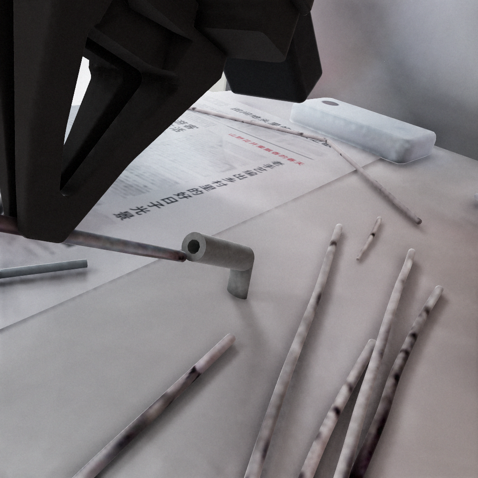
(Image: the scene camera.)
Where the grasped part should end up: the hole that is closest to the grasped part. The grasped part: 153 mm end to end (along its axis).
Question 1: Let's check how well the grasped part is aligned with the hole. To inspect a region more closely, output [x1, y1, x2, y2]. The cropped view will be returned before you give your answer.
[130, 200, 230, 300]
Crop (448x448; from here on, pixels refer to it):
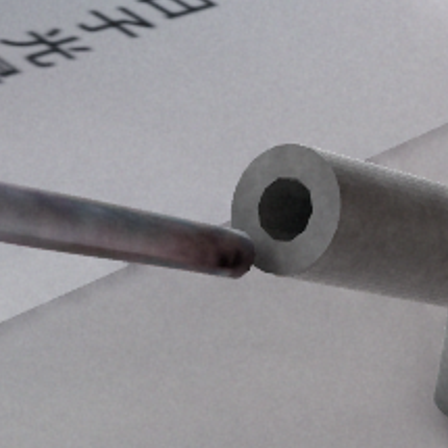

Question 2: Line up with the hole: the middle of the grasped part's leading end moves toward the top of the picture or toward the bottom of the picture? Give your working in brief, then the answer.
Leading end at x=235, y=254, hole at x=284, y=209
Gap along the axis ≈ 1.6 mm
Pushed straight in, it lands at x=245, y=256
Its miss has a component of 54.7 px toward the bottom of the picture
Scale that way ≈ 10.38 px/mm
Offset = 54.7 / 10.38 = 5.3 mm
Answer: Up

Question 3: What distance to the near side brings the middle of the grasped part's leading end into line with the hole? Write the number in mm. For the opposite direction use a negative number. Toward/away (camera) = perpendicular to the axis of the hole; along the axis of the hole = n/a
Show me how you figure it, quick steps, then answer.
Leading end at x=235, y=254, hole at x=284, y=209
Gap along the axis ≈ 1.6 mm
Pushed straight in, it lands at x=245, y=256
Its miss has a component of 28.4 px to the far side
Scale that way ≈ 8.45 px/mm
Offset = 28.4 / 8.45 = 3.4 mm
Answer: 3.4

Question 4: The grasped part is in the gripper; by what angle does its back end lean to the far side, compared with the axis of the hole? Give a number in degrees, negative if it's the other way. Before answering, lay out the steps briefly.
If it were straight, the grasped part would be seen about 36° from end-on
It's seen about 36° from end-on
Its back end leans 36 - 36 = 0°
Answer: 0

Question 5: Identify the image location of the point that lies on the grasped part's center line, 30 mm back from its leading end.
x=30, y=217

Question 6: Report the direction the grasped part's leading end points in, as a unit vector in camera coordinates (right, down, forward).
[0.48, 0.14, 0.87]

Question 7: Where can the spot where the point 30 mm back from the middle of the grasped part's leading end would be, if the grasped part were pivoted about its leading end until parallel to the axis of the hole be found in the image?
x=28, y=214

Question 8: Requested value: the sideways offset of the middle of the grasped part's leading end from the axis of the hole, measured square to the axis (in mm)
6.3 mm
